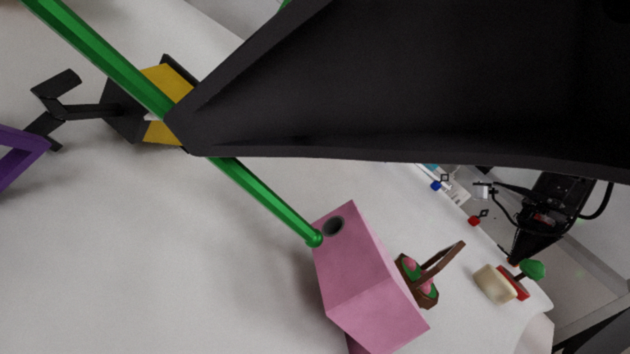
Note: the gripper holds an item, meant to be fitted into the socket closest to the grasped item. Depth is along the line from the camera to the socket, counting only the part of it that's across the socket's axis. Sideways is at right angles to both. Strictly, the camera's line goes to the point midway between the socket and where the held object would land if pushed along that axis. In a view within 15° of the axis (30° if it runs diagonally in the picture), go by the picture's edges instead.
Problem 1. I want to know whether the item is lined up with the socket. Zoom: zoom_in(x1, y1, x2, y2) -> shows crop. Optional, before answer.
zoom_in(230, 170, 370, 310)
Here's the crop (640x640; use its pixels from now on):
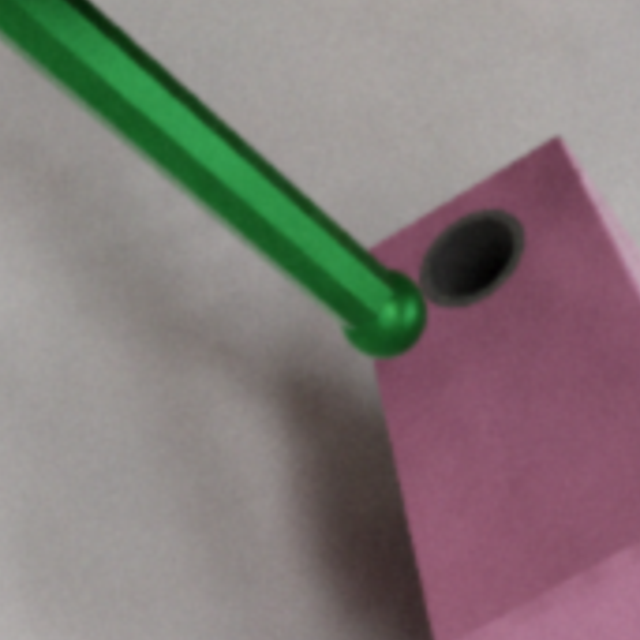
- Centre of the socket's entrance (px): (471, 257)
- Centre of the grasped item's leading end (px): (409, 336)
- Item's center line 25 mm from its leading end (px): (120, 85)
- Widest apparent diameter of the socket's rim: 96 px
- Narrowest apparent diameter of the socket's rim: 64 px
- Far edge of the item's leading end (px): (394, 316)
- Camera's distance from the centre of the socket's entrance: 8.2 cm
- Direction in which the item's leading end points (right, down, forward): [0.60, 0.64, 0.48]
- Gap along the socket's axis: 0.0030 m
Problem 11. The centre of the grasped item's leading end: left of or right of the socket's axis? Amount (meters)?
Left, 0.0063 m
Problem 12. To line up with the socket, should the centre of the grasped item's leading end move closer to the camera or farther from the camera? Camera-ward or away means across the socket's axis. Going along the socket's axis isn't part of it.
Farther
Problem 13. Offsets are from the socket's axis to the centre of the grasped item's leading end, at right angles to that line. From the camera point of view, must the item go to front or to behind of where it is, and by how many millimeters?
To behind, 5.0 mm
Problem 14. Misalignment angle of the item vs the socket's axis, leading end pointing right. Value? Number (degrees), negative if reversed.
5
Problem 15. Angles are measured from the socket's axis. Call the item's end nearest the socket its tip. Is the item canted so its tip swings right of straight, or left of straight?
Right
